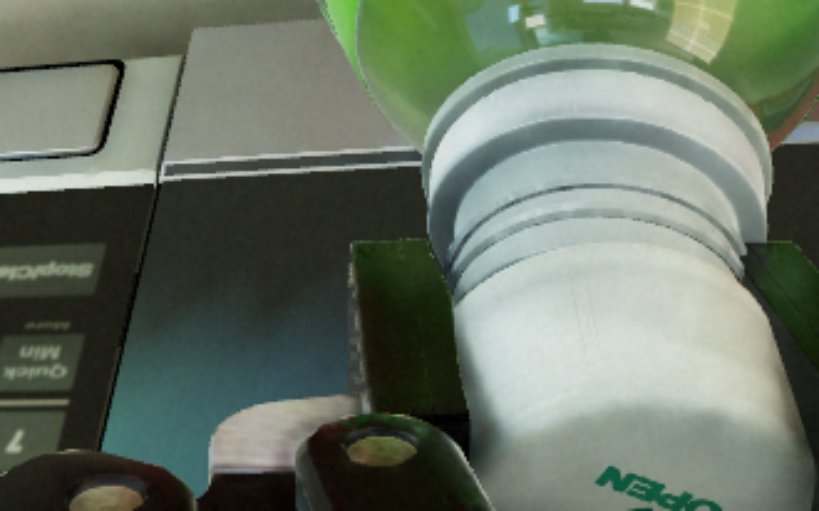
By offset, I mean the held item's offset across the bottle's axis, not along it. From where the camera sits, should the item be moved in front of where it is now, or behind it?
behind

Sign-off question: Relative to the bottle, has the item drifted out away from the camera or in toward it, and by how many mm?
In toward the camera, 2.0 mm

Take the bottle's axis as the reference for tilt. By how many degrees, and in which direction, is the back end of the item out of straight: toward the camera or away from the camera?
7°, toward the camera

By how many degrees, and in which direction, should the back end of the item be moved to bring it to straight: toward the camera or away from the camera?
7°, away from the camera

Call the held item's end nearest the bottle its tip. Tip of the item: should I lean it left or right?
Right.
